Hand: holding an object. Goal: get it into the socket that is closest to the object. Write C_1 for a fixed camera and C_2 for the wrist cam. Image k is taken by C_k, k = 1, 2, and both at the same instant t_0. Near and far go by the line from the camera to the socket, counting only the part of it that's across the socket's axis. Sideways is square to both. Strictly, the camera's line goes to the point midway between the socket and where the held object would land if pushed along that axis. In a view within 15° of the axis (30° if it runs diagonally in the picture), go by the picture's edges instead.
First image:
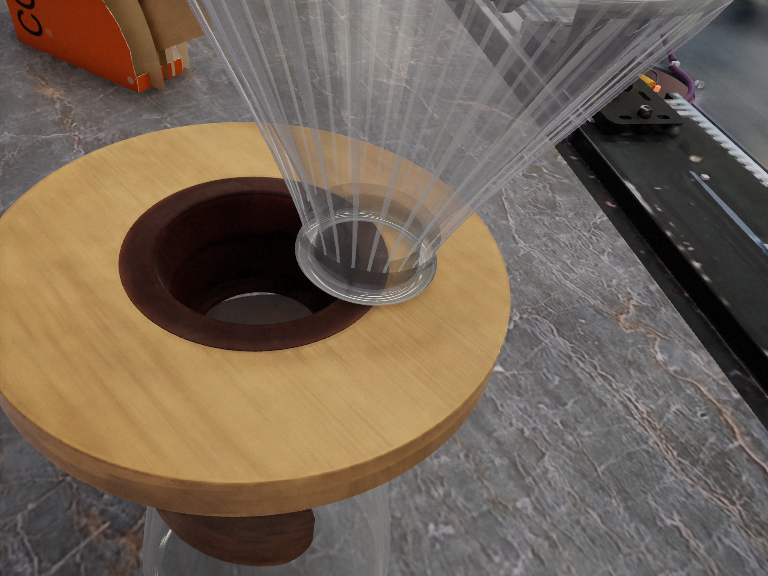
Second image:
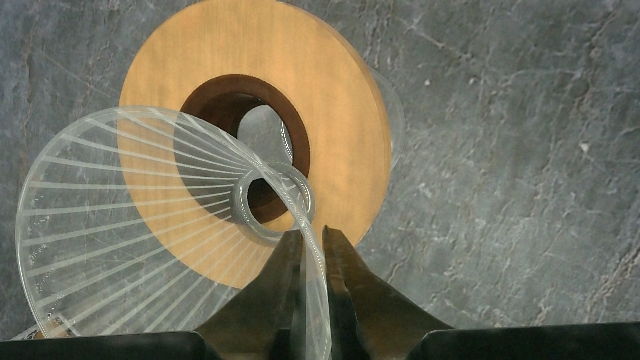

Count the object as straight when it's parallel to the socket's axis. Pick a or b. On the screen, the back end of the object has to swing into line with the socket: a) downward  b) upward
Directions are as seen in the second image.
b
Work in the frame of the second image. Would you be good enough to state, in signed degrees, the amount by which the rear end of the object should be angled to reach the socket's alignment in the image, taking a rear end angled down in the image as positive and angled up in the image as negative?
-2°
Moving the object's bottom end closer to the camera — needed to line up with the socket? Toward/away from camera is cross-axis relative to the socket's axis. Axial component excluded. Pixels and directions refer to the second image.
No
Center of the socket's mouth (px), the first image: [258, 250]
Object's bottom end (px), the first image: [366, 256]
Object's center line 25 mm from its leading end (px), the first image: [383, 168]
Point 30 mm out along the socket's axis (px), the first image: [257, 138]
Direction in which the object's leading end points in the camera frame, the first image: [-0.16, 0.71, 0.68]
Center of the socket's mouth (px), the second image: [238, 151]
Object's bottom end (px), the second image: [276, 200]
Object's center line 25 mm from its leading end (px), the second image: [248, 221]
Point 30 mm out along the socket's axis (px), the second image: [197, 166]
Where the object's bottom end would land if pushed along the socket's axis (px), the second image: [278, 200]
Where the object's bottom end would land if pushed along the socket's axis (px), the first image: [365, 260]
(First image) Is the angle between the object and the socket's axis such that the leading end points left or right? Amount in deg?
2° left
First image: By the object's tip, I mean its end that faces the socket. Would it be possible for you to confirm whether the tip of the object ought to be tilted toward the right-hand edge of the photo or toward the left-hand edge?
It ought to be tilted toward the right-hand edge.
